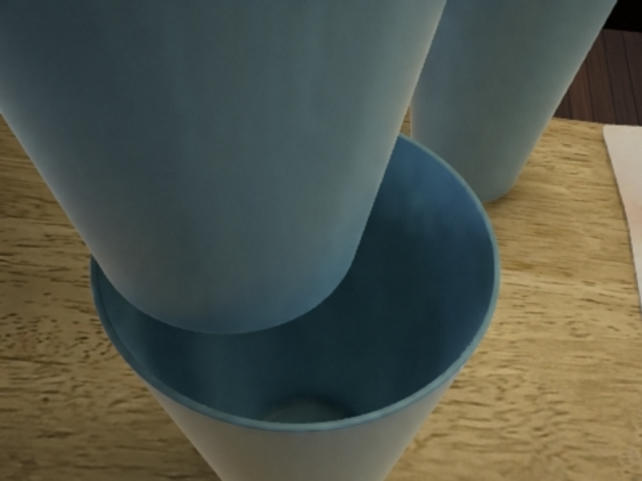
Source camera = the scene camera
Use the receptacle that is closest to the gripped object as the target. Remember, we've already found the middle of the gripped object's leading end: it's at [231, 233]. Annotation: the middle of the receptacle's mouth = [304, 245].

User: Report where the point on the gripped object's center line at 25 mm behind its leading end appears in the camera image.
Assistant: [222, 146]
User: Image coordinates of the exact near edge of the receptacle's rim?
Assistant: [323, 422]
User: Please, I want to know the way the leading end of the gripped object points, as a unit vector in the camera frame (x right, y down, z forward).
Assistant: [-0.15, 0.54, 0.83]
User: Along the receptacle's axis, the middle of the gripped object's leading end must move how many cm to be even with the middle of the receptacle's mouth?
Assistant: 0.31 cm
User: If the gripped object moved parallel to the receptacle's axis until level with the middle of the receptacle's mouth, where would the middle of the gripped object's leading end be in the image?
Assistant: [233, 242]
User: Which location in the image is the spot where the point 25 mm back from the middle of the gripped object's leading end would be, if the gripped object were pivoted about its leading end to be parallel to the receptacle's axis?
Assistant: [219, 145]
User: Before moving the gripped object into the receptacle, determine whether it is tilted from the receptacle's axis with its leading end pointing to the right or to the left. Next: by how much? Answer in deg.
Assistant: 1 deg left
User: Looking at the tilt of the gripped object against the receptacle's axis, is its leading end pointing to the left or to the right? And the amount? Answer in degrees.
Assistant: 1 deg left
